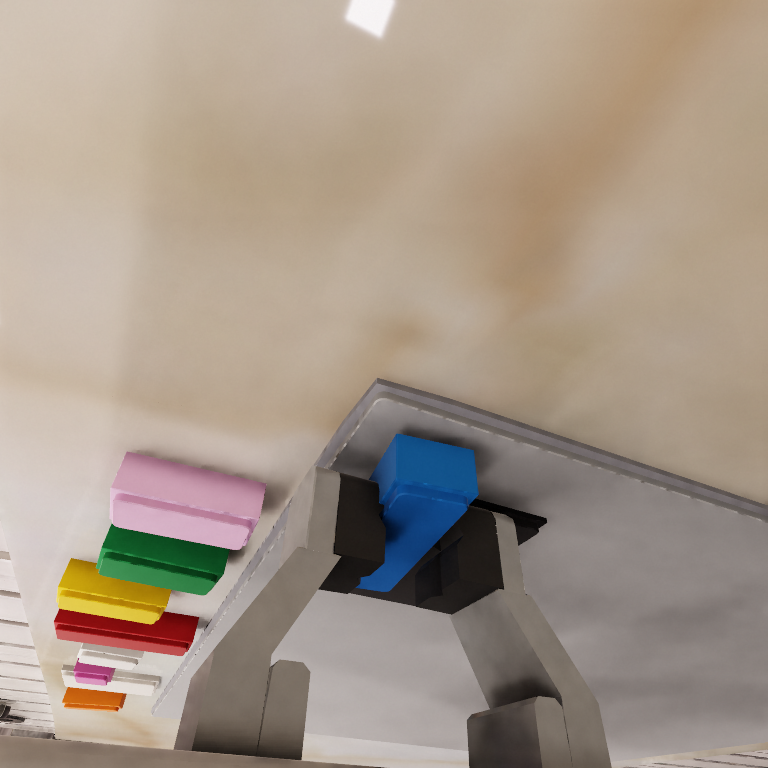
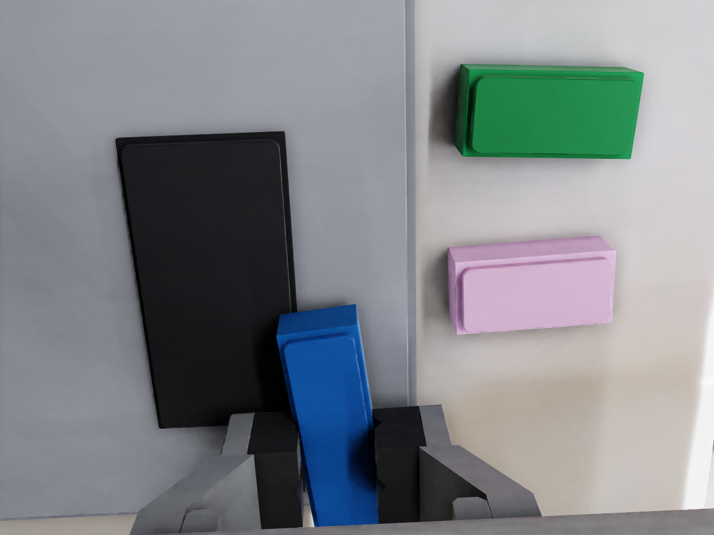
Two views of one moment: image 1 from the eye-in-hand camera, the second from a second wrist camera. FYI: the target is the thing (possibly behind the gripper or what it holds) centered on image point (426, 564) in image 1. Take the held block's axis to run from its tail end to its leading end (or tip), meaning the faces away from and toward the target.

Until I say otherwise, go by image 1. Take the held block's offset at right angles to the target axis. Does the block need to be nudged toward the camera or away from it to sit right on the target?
Away from it

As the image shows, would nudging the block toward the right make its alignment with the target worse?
No

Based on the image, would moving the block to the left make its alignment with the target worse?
Yes

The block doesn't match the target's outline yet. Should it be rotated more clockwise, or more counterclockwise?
It should be rotated more clockwise.

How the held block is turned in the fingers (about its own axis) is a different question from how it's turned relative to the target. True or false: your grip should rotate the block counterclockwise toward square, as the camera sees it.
False

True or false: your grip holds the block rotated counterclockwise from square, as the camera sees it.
True
